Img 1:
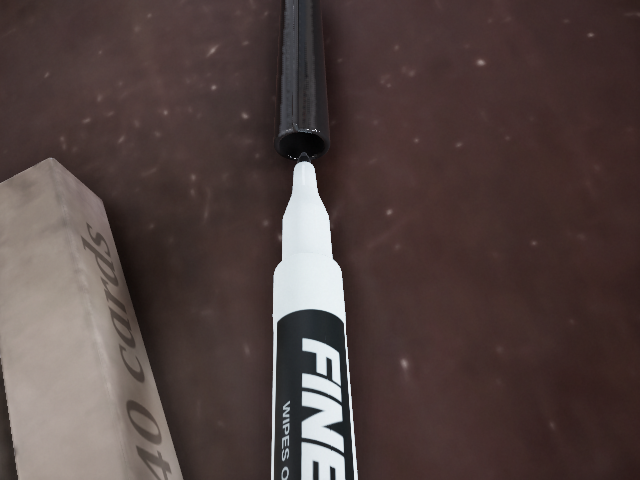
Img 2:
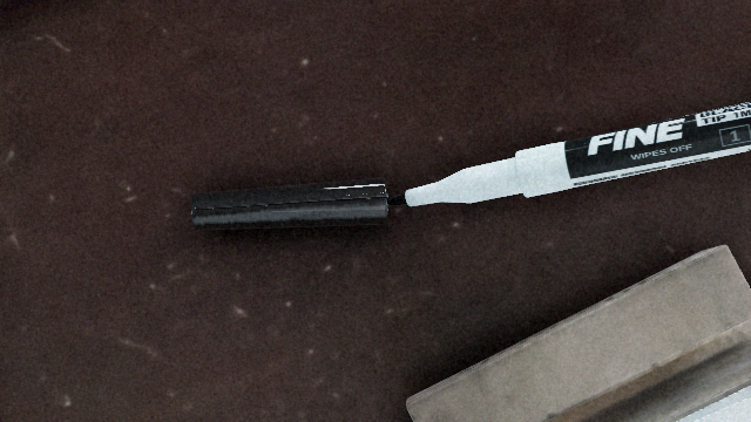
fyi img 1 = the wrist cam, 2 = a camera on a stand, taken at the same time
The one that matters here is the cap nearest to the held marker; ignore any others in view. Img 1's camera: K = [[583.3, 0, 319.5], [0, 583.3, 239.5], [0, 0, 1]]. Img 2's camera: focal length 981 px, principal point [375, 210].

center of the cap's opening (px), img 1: [301, 146]
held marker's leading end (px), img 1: [303, 153]
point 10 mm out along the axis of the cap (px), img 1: [302, 190]
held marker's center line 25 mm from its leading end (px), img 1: [306, 239]
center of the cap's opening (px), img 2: [387, 200]
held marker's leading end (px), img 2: [387, 202]
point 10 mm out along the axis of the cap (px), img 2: [428, 198]
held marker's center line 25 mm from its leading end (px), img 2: [486, 181]
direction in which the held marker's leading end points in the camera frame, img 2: [-0.92, 0.19, 0.33]
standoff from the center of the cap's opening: 0.1 mm
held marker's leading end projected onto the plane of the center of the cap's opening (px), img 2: [387, 202]
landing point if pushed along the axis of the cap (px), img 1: [303, 152]

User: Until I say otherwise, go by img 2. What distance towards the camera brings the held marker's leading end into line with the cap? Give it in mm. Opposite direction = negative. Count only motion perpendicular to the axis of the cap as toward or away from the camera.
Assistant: +2.2

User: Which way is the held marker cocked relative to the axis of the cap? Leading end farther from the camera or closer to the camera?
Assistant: farther

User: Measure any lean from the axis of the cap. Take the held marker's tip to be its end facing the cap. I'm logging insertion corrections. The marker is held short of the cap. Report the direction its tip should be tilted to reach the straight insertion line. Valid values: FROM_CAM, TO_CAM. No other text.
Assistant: TO_CAM

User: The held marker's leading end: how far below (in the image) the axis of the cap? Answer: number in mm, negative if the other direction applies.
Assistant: +0.5
